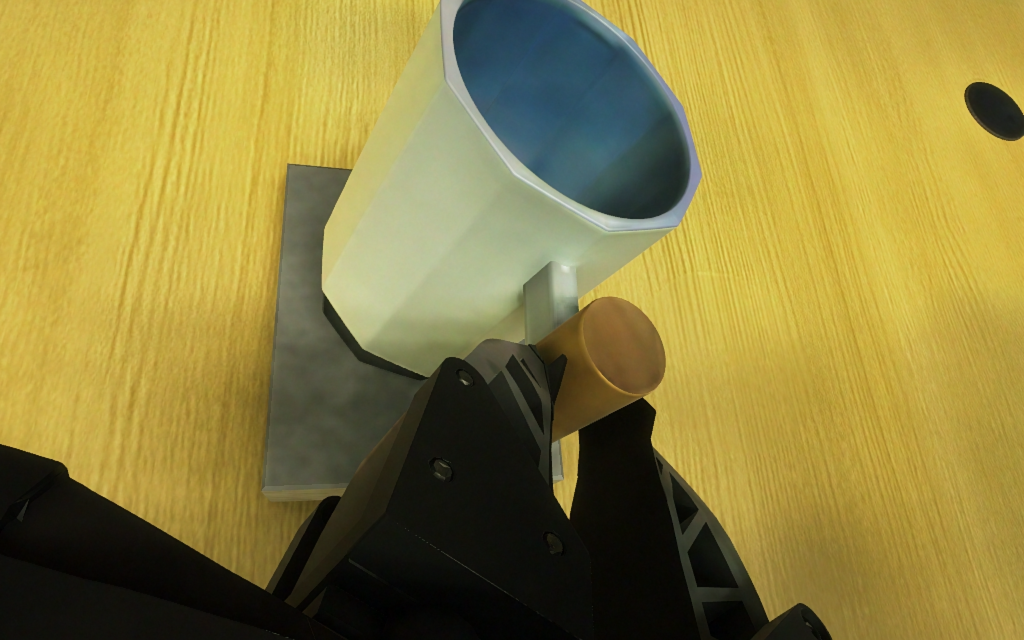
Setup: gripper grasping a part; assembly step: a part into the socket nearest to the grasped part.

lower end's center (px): (424, 278)
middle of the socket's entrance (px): (419, 288)
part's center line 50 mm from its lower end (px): (485, 207)
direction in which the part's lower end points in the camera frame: [-0.51, 0.41, 0.76]
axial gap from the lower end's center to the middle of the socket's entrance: 0.0370 m
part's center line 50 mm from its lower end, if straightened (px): (444, 209)
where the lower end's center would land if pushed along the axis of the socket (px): (413, 315)
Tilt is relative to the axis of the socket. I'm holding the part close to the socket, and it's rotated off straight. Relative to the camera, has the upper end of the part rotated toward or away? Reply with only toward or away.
away
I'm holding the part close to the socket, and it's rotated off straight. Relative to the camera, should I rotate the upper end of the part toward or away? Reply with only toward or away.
toward
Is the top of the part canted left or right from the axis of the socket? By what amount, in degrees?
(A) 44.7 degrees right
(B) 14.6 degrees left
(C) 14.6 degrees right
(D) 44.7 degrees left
C
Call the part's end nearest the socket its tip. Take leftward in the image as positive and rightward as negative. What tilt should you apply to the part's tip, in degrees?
-14.6°
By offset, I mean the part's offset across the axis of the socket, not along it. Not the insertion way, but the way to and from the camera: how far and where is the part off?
13.7 mm too close to the camera
